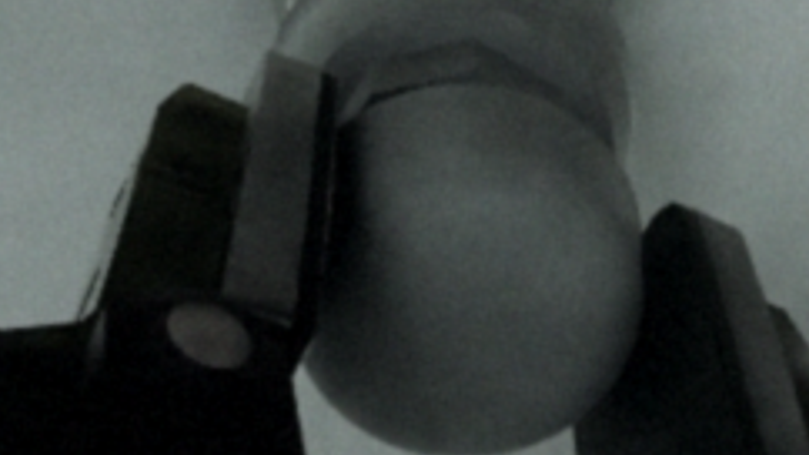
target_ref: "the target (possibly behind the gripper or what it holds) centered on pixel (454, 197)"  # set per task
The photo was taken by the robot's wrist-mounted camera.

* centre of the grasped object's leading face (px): (460, 248)
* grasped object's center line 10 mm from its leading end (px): (466, 314)
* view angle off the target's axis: 25°
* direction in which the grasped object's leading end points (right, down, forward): [-0.04, -0.35, 0.94]
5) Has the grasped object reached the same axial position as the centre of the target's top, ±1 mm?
no
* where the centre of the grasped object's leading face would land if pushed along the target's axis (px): (457, 200)
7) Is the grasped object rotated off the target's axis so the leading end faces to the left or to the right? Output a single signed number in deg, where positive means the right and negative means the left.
-1
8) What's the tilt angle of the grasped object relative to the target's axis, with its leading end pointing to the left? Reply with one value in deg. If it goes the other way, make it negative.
1
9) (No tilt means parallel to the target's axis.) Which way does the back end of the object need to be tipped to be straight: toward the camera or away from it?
The back end needs to be tipped toward the camera.
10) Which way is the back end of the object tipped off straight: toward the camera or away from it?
The back end is tipped away from the camera.
